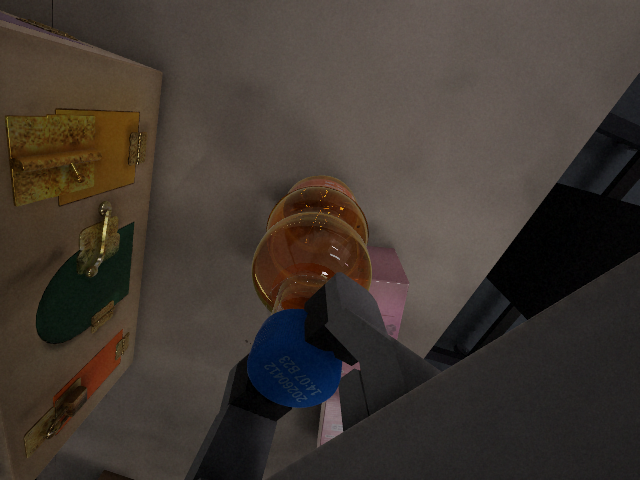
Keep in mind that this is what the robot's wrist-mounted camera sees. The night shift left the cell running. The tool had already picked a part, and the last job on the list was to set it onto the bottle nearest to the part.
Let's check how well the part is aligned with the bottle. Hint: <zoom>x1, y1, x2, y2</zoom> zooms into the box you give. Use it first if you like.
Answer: <zoom>210, 250, 360, 400</zoom>
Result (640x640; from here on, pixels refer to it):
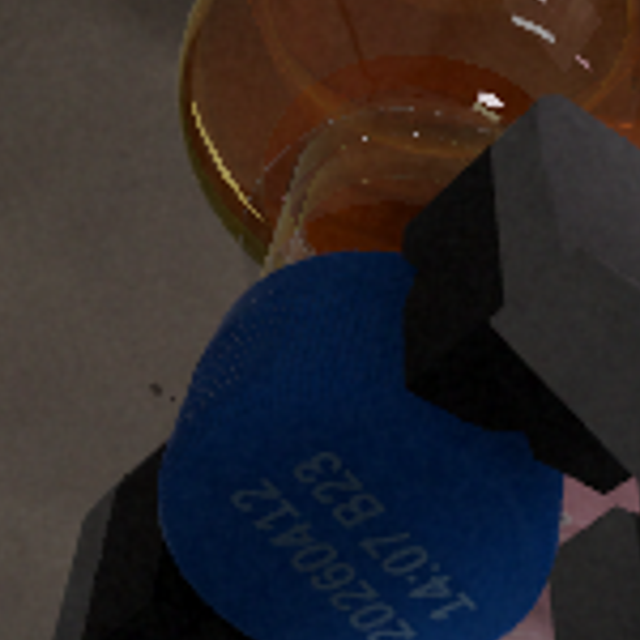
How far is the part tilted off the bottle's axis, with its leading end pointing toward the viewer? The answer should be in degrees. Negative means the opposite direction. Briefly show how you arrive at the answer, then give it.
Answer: If it were straight, the part would be seen about 44° from end-on
It's seen about 45° from end-on
Its tail end leans 45 - 44 = 1° away from the viewer, so its leading end points toward the viewer
Final answer: 1
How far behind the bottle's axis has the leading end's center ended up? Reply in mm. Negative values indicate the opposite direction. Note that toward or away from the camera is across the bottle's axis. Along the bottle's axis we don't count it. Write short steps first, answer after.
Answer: Leading end at (385, 392), bottle at (406, 280)
Gap along the axis ≈ 15.9 mm
Pushed straight on, it lands at (405, 263)
Its miss has a component of 16.9 px toward the viewer
Scale that way ≈ 8.95 px/mm
Offset = 16.9 / 8.95 = 1.9 mm
Final answer: -1.9
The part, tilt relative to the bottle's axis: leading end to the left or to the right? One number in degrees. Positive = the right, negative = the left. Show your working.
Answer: Leading end at (385, 392)
10 mm back along its center line: (361, 496)
If it were straight, that would be at (369, 496)
The difference has a component of 8.2 px to the left
At about 14.26 px/mm, that's 8.2 / 14.26 = 0.6 mm
Its tail end leans asin(0.6 / 10) = 3° that way, so its leading end points to the right
Final answer: 3
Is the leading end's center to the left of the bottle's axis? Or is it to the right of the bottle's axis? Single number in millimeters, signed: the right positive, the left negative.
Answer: -0.3
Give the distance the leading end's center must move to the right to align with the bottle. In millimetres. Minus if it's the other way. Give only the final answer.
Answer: 0.3
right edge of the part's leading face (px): (563, 426)
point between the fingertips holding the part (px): (377, 334)
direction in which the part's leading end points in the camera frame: [0.11, -0.39, 0.91]
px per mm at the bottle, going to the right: 11.0
